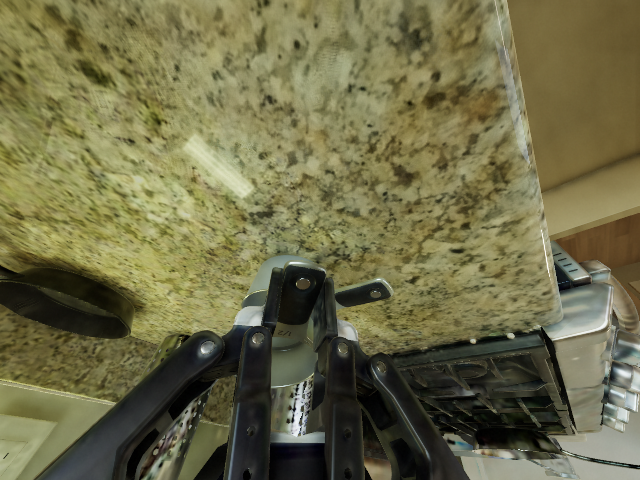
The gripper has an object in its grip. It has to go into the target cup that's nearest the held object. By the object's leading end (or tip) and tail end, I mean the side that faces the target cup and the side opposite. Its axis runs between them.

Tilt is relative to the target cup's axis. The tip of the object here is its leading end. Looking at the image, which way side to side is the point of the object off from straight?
Left

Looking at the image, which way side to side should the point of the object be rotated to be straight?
Right

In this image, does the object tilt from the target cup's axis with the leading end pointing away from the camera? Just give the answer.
yes

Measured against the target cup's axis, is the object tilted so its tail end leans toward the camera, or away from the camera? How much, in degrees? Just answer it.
toward, 14°

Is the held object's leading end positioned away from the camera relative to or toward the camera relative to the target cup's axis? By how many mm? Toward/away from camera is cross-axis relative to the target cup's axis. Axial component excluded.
toward, 2 mm

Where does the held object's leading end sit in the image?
(278, 327)

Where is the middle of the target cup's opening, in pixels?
(285, 314)

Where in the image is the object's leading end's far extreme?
(274, 349)

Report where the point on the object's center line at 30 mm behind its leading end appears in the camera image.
(275, 359)

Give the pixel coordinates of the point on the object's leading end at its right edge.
(313, 330)

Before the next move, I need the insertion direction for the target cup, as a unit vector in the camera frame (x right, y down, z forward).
[0.08, -0.69, 0.72]

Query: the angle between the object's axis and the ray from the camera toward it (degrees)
53°

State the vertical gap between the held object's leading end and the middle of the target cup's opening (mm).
15 mm

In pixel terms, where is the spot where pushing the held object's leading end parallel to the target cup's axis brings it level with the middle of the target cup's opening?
(281, 312)

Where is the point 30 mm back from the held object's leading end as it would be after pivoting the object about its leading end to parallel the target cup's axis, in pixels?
(270, 363)

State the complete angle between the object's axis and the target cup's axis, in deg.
16°
